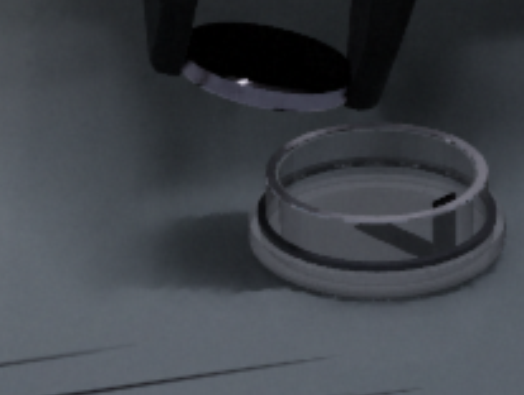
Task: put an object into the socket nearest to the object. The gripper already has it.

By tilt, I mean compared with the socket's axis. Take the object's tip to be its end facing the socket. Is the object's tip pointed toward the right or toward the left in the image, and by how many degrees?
Toward the left, 12°
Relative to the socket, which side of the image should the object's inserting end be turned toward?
Right
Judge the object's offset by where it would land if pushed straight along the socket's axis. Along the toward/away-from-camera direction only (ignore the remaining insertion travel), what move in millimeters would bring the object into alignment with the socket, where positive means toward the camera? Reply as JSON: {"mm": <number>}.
{"mm": -4.8}
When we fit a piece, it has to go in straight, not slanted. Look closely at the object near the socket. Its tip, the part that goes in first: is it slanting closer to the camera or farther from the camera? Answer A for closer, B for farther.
A
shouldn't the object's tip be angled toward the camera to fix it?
no
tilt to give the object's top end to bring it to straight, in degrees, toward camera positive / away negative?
+4°
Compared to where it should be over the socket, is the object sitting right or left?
left
